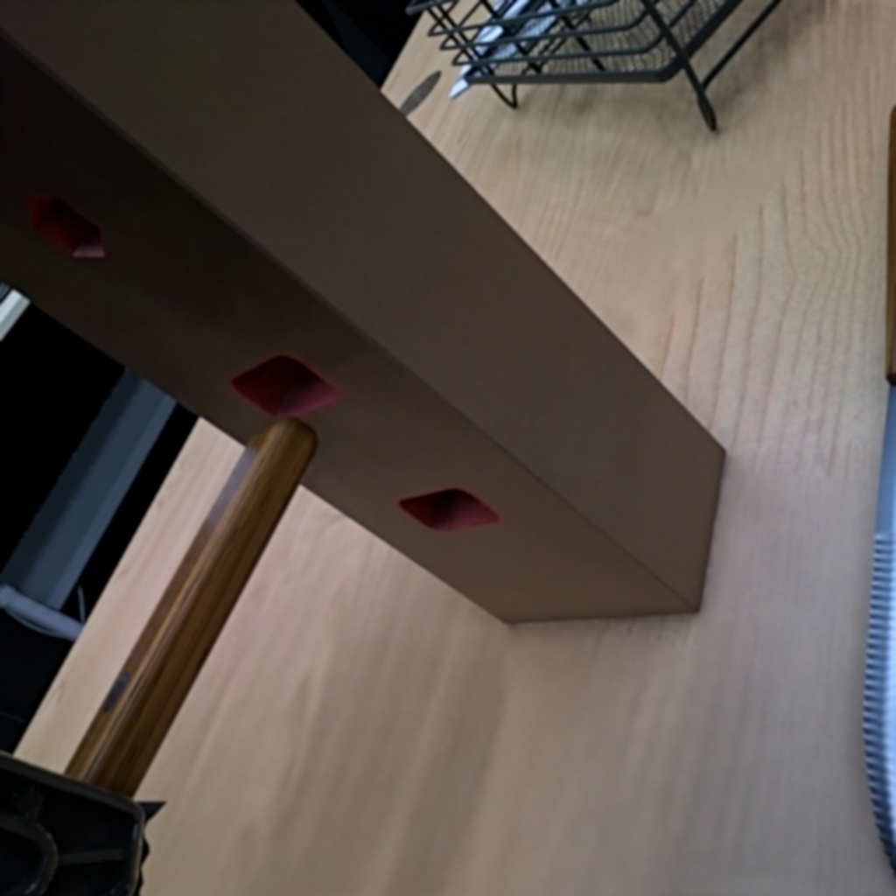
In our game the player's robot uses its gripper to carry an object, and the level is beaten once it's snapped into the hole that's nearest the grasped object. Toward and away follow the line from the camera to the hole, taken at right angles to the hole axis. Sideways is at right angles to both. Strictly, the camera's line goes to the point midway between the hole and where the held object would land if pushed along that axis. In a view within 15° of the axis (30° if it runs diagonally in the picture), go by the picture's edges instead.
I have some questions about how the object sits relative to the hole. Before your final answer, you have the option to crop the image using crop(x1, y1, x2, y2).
crop(50, 310, 500, 760)
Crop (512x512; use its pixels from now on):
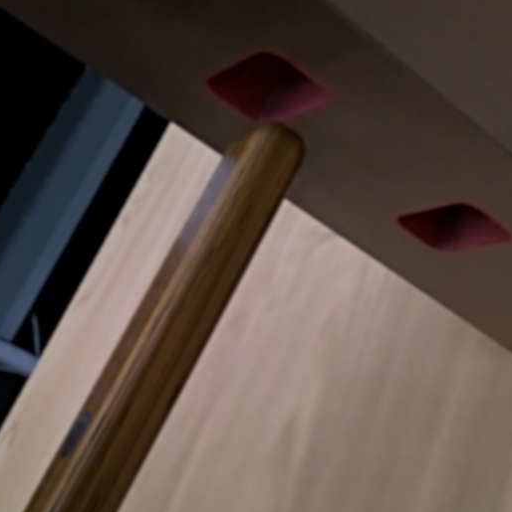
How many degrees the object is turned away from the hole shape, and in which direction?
7° counterclockwise
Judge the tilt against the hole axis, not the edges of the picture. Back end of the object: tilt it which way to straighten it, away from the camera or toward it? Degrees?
Toward the camera, 3°
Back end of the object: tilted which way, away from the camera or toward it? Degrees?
Away from the camera, 3°
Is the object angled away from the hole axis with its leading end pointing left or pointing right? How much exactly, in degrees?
Right, 3°
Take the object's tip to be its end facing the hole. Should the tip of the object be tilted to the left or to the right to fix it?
The tip should be tilted to the left.
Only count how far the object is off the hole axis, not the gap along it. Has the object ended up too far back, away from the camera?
Yes
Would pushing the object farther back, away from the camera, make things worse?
Yes
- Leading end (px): [276, 134]
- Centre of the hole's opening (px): [266, 90]
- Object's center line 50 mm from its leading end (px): [123, 410]
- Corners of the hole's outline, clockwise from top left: [199, 82], [268, 46], [336, 98], [263, 128]
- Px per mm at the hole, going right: 6.0
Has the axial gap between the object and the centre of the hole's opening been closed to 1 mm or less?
No
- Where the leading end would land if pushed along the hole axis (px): [289, 105]
